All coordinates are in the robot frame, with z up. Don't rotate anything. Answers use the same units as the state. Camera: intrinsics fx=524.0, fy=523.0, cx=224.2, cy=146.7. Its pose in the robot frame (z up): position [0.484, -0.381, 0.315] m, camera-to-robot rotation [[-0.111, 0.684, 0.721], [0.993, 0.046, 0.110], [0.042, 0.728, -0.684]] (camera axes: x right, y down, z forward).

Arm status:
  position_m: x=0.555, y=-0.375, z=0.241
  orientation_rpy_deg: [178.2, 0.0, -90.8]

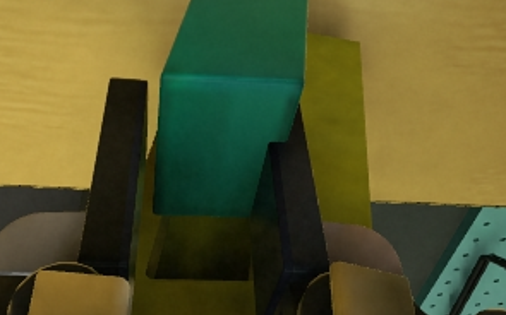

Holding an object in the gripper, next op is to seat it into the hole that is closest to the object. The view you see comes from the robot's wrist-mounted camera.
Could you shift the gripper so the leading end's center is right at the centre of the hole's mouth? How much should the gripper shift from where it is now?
x=0.017, y=0.000, z=0.003
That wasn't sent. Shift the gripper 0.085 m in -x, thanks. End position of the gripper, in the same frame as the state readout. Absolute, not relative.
x=0.470, y=-0.375, z=0.241
